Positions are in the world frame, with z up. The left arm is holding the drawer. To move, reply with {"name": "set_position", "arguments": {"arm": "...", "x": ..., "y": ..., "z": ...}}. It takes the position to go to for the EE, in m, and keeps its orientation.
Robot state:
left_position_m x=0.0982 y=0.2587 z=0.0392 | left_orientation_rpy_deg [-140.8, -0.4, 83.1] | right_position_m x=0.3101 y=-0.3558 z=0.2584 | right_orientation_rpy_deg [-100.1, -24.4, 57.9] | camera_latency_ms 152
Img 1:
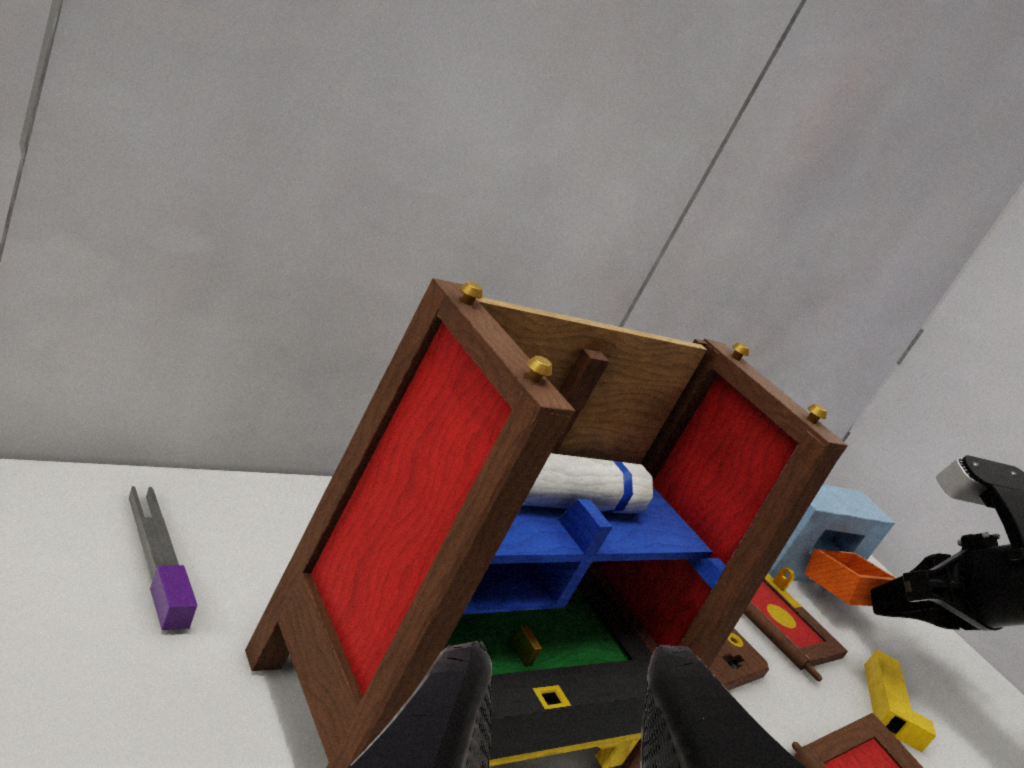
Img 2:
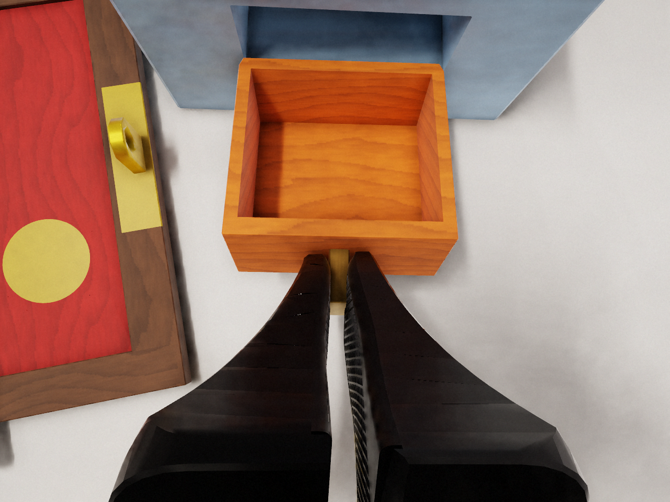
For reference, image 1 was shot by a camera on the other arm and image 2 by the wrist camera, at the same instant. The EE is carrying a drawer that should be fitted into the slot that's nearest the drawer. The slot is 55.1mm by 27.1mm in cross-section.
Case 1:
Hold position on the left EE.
{"name": "set_position", "arguments": {"arm": "left", "x": 0.0982, "y": 0.2587, "z": 0.0392}}
